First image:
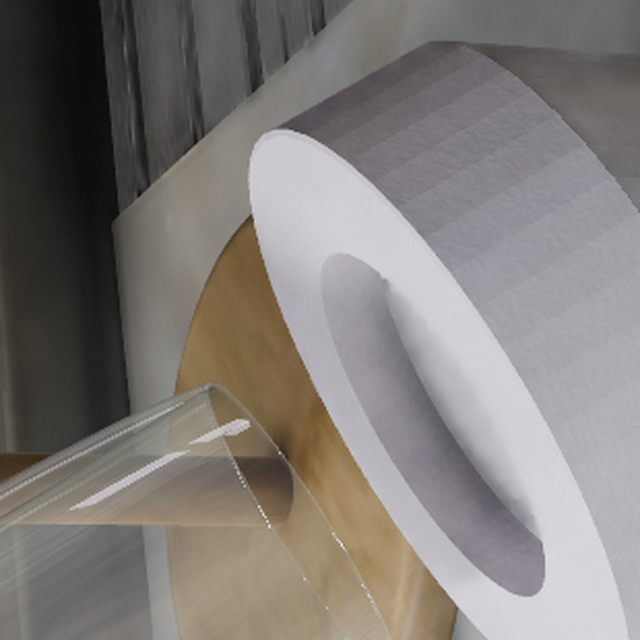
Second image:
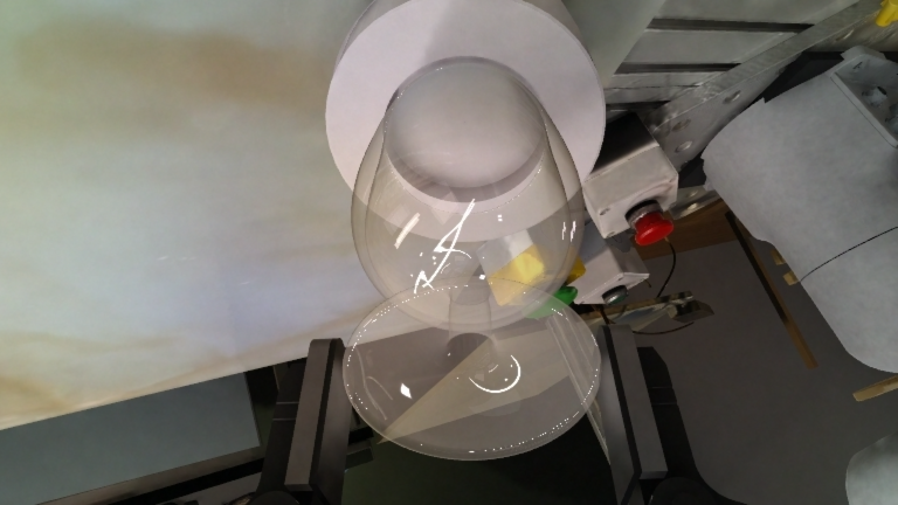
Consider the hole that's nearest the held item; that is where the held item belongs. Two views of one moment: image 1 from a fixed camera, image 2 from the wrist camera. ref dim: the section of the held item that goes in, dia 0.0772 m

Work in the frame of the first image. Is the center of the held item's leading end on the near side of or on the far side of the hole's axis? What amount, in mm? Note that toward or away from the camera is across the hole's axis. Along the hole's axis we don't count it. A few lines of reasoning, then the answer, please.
The first image: leading end at (303, 529), hole at (430, 425)
The second image: leading end at (465, 145), hole at (464, 136)
Let g be the gap along the axis, d the offset away from the first image's camera, and s the offset downward in the first image
s ≈ 4.7 mm
In the first image it looks 33.6 mm out along the axis: 0.96 g + 0.27 d = 33.6
In the second image it looks 4.0 mm out along the axis: 0.49 g - 0.81 d - 0.32 s = 4.0
Solving: g = 31.5 mm, d = 12.3 mm
So: Far side, 12.3 mm
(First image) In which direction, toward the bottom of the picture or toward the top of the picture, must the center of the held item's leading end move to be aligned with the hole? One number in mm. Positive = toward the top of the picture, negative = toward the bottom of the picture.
4.7
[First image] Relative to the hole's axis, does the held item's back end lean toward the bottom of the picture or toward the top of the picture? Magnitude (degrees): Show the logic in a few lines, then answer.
Leading end at (303, 529)
30 mm back along its center line: (181, 608)
If it were straight, that would be at (180, 604)
The difference has a component of 3.8 px toward the bottom of the picture
At about 4.88 px/mm, that's 3.8 / 4.88 = 0.8 mm
Its back end leans asin(0.8 / 30) = 2° that way, so its leading end points toward the top of the picture
So: Down, 2°
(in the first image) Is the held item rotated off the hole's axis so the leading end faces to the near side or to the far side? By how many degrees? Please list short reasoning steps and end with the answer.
Leading end at (303, 529)
30 mm back along its center line: (181, 608)
If it were straight, that would be at (180, 604)
The difference has a component of 2.5 px to the far side
At about 0.96 px/mm, that's 2.5 / 0.96 = 2.6 mm
Its back end leans asin(2.6 / 30) = 5° that way, so its leading end points to the near side
So: Near side, 5°
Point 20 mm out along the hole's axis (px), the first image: (350, 474)
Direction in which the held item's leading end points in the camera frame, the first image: [0.82, -0.52, 0.23]
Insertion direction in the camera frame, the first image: [0.81, -0.49, 0.32]
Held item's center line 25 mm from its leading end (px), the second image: (465, 171)
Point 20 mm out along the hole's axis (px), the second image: (464, 157)
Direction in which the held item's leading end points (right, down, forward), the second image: [0.01, -0.58, 0.81]
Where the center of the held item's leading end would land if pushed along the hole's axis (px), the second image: (465, 111)
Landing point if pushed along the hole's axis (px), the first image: (428, 453)
